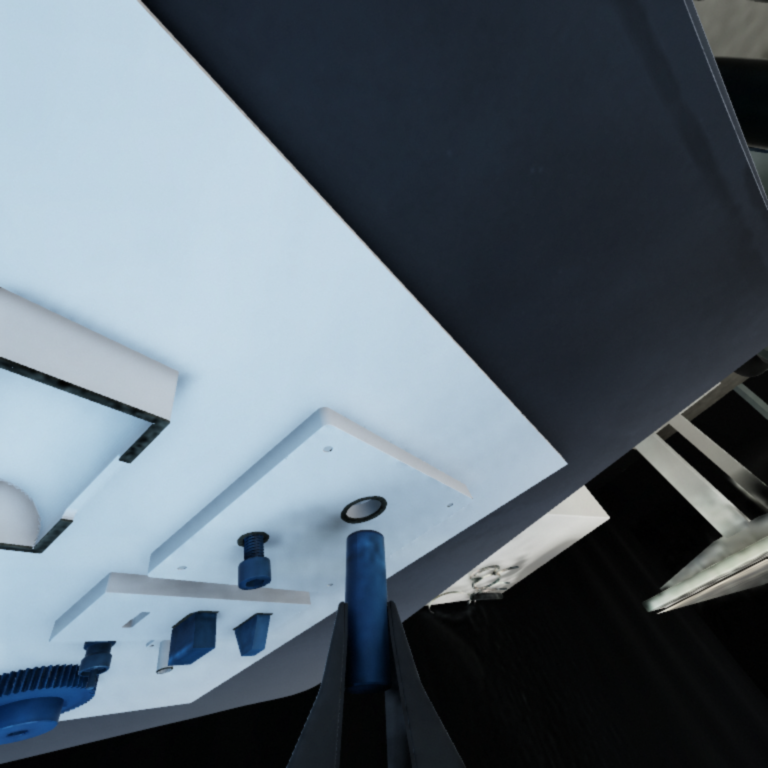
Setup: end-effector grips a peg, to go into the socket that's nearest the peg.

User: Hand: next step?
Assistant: Tilt the peg's rear end 13.2° right and 2.8° farther from the camera, pivoting on its leading end. Move the peg 0.27 cm right and 0.47 cm farther from the camera. Then slide it straight in.

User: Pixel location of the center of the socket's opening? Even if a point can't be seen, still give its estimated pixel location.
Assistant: (364, 510)

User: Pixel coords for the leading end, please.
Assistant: (365, 538)

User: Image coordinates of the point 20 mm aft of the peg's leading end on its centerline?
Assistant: (366, 589)

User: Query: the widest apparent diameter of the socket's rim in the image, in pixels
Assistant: 37

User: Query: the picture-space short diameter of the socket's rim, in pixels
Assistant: 18

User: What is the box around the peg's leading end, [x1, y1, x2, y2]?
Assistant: [346, 529, 383, 546]

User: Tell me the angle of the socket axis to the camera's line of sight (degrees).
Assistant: 62.2

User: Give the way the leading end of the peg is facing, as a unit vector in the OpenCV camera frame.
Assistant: [-0.05, -0.66, 0.75]

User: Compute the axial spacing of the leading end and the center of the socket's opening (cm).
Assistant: 1.49

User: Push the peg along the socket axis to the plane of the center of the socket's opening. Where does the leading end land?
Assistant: (357, 506)

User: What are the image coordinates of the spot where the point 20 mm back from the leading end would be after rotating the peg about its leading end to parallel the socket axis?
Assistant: (378, 587)
